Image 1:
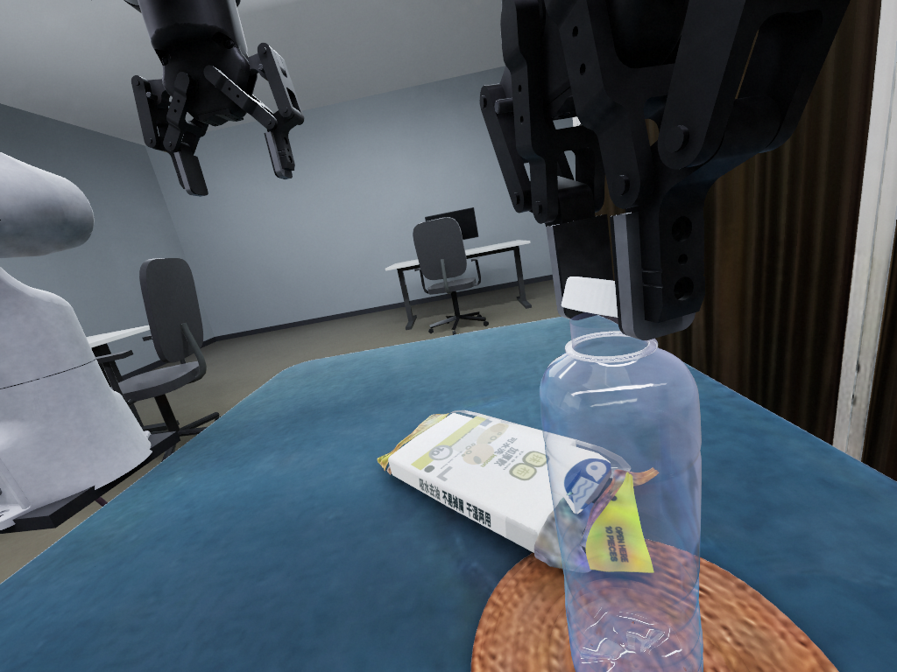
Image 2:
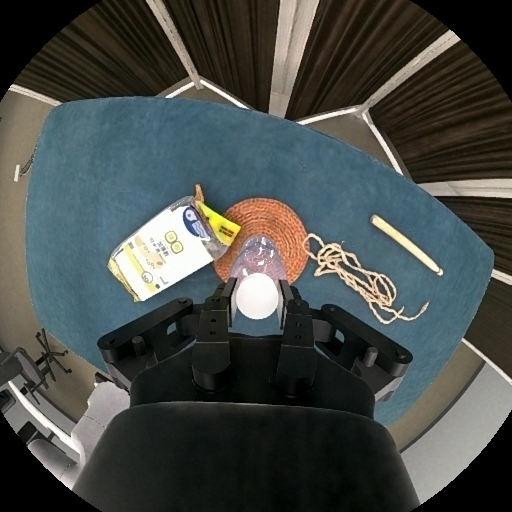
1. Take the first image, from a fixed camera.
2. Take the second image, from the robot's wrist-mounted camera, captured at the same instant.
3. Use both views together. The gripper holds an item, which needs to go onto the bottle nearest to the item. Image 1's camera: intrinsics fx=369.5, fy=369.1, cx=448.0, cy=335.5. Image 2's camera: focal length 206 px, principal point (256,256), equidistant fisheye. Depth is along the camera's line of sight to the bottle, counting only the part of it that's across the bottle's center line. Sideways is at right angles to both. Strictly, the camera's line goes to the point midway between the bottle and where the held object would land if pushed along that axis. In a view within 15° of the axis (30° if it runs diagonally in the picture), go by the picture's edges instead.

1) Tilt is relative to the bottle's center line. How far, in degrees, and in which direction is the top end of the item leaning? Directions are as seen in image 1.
15° to the right

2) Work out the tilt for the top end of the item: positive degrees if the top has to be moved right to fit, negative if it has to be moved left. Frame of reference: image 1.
-15°

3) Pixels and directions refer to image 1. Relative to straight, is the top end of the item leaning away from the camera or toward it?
It leans 11 degrees away from the camera.

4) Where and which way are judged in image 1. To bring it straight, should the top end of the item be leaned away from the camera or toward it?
Lean it 11 degrees toward the camera.
